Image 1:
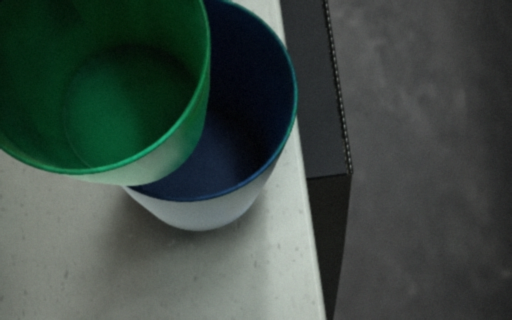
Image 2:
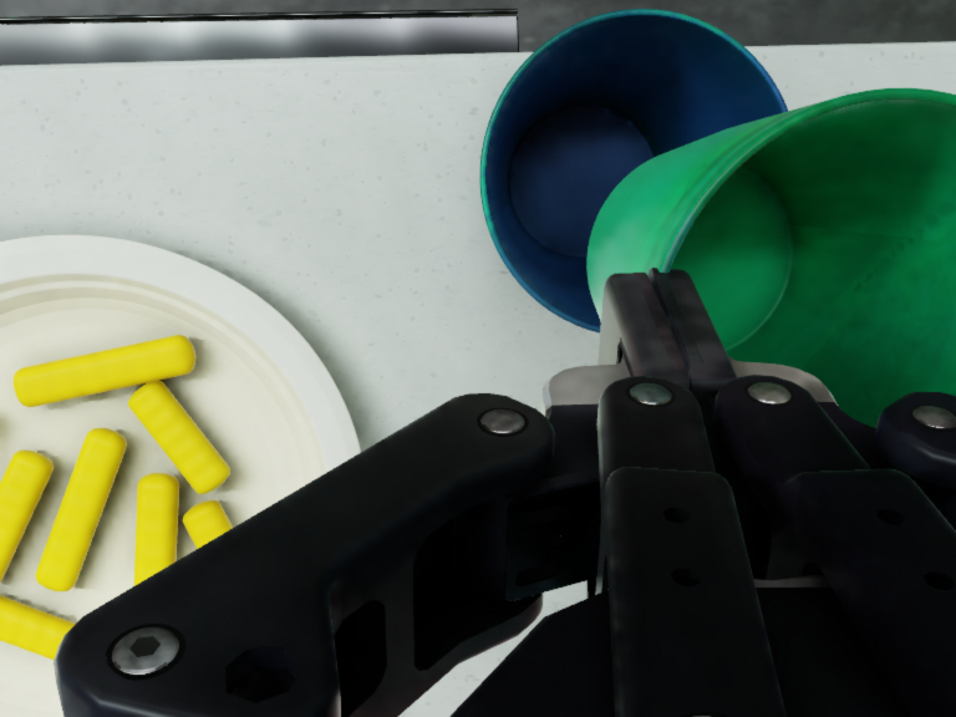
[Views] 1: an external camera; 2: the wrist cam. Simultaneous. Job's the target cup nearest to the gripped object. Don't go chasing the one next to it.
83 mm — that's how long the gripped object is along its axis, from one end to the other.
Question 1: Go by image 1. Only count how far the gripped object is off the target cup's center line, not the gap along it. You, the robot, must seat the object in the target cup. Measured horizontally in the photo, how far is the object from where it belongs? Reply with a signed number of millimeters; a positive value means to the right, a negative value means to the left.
-19.9 mm
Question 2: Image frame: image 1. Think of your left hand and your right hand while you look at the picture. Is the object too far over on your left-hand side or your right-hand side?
It's too far over on the left-hand side.
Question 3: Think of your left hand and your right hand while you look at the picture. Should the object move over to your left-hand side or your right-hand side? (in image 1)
It should move over to the right-hand side.
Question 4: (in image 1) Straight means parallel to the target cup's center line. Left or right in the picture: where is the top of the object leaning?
Left
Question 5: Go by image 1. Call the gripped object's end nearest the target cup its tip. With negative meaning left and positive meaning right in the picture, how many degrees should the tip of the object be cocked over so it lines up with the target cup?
-7°
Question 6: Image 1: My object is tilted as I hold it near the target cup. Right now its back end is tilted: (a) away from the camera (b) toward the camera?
b
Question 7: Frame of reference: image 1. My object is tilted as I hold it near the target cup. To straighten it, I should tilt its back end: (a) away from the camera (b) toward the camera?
a
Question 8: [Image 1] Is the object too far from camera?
No
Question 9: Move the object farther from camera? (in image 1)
Yes
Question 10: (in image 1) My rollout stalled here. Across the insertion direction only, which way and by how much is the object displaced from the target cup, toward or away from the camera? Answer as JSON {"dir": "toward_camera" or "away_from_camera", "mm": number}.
{"dir": "toward_camera", "mm": 7.3}
